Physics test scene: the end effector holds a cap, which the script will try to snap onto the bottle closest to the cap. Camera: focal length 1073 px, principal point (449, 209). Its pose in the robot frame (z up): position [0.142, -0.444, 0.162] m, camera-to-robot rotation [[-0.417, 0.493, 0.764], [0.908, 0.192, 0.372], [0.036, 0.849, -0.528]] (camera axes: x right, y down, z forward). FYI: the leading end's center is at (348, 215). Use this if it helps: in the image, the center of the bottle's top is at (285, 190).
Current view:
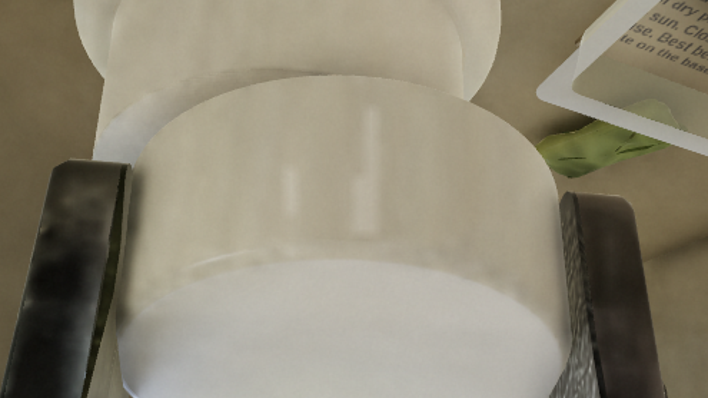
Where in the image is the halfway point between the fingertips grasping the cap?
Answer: (349, 209)
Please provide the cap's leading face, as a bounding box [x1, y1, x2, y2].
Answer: [129, 74, 558, 316]
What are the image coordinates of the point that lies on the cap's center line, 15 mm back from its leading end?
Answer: (345, 341)
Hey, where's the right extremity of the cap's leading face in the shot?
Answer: (559, 224)
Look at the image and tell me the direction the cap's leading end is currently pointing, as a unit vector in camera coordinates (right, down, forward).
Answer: [-0.03, -0.83, 0.56]
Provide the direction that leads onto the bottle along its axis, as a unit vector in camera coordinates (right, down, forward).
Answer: [-0.04, -0.85, 0.53]
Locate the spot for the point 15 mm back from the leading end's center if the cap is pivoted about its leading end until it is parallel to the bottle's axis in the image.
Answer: (346, 343)
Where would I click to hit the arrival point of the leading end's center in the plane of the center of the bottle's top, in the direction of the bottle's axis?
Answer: (348, 182)
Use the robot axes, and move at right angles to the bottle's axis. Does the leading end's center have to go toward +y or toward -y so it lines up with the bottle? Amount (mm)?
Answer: -y, 5.9 mm
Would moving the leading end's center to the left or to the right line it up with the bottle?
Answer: left
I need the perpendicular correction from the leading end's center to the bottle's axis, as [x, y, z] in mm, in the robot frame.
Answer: [4.0, -5.9, 0.0]
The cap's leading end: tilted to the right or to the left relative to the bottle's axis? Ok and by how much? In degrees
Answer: right, 0.5°
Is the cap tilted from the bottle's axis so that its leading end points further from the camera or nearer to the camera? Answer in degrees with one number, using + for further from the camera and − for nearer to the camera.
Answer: 1.8
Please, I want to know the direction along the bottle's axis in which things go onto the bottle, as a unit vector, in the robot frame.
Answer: [0.00, 0.00, -1.00]
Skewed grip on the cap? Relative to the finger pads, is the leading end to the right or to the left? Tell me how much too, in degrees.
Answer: left, 0.4°
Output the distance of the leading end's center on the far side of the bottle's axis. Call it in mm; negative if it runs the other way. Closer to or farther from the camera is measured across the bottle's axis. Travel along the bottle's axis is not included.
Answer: -2.0
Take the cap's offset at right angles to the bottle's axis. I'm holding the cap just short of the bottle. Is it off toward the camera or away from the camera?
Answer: It's off toward the camera.
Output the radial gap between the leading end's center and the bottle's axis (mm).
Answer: 7.1 mm
